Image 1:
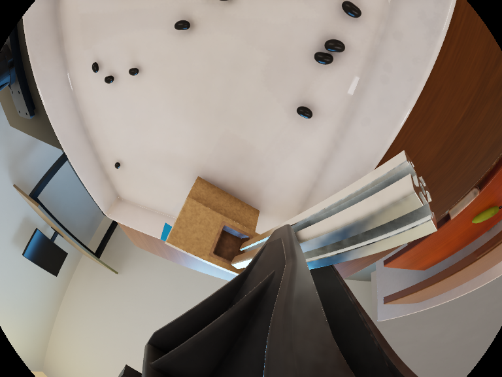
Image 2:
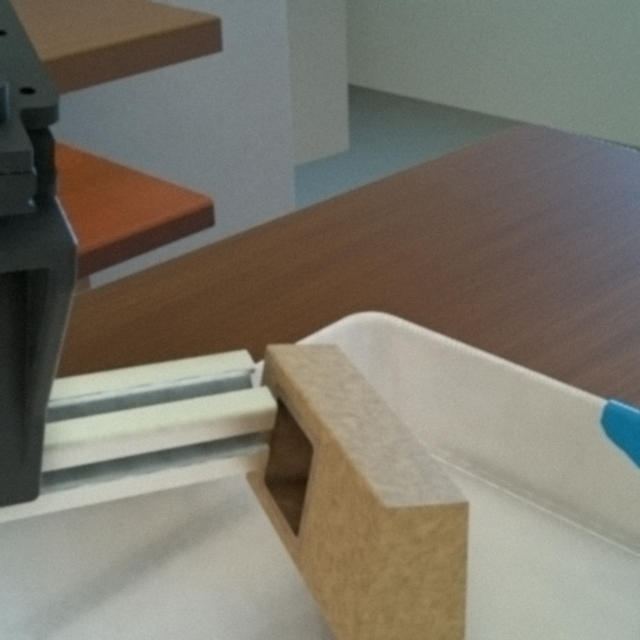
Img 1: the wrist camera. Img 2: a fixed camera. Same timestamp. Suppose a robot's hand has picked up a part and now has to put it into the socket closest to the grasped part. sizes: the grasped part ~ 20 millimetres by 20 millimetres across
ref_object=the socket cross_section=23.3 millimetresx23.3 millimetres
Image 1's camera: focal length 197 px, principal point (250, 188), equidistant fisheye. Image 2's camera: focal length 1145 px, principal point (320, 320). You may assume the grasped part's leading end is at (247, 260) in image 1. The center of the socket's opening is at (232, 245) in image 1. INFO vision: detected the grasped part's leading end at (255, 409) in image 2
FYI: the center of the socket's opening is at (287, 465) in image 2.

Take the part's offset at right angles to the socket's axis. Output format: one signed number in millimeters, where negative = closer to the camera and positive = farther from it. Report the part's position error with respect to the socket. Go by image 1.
10.0

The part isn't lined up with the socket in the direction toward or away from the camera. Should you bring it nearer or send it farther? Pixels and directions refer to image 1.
Nearer

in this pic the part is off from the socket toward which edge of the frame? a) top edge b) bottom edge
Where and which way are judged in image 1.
b

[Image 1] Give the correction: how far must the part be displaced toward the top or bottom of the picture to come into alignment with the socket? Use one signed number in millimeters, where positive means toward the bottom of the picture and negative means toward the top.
-12.0 mm

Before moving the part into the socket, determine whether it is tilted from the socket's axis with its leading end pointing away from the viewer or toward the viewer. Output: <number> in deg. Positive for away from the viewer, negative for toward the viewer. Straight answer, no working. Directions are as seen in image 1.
1

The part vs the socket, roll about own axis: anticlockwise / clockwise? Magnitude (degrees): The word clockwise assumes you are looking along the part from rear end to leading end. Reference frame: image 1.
13° clockwise

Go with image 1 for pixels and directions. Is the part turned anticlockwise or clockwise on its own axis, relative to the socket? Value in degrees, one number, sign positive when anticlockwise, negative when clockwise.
-13

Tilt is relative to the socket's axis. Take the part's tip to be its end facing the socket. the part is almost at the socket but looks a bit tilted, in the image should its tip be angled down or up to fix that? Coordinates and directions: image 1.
its tip should be angled up.

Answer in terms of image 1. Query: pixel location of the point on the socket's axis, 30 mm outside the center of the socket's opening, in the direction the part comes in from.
(251, 242)

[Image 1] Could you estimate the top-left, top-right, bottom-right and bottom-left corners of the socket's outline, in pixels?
(224, 224), (250, 237), (240, 265), (212, 253)

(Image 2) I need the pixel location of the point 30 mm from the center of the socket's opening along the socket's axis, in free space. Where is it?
(154, 473)

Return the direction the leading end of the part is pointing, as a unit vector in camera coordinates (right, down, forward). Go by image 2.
[0.90, -0.14, 0.41]

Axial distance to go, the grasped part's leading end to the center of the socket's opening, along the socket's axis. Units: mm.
3.7 mm

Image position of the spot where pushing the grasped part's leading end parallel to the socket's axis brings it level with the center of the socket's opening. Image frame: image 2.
(270, 408)

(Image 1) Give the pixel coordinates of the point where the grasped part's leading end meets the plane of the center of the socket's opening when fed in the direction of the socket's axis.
(245, 260)
